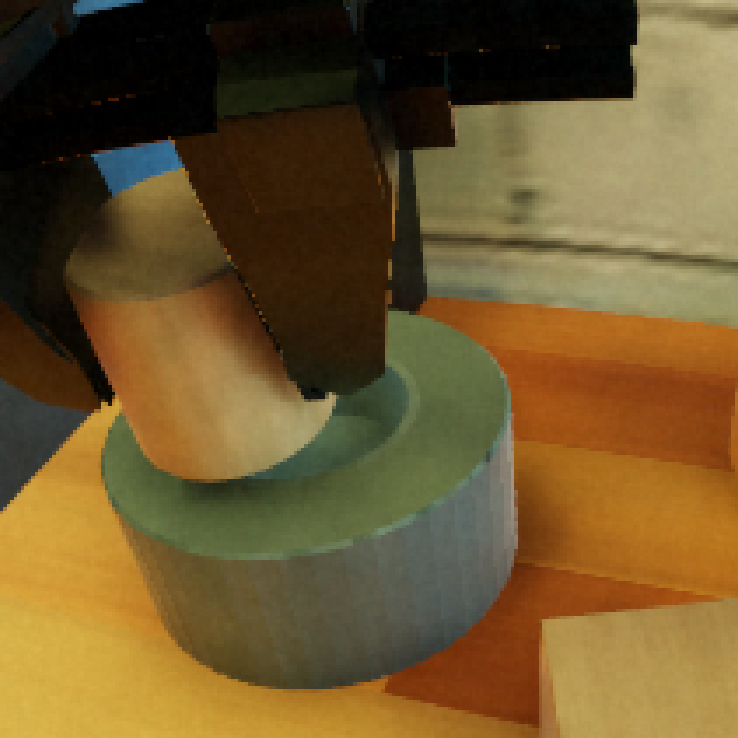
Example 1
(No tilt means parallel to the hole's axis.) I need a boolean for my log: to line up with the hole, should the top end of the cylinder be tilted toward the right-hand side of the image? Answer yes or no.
yes

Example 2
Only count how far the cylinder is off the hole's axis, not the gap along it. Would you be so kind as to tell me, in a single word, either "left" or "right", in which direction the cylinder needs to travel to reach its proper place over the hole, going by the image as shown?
right

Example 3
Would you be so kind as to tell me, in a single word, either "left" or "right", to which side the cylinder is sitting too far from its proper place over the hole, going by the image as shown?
left

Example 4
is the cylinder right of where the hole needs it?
no

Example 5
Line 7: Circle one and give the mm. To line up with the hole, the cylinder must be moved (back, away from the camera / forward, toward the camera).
Back, away from the camera, 5.7 mm

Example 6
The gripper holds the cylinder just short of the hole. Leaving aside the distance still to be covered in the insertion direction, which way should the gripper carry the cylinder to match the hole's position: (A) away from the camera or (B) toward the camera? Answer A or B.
A

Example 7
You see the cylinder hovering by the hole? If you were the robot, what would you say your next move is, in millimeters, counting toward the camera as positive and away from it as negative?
-5.7 mm

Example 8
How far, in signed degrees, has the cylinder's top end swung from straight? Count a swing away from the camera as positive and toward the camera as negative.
-9°
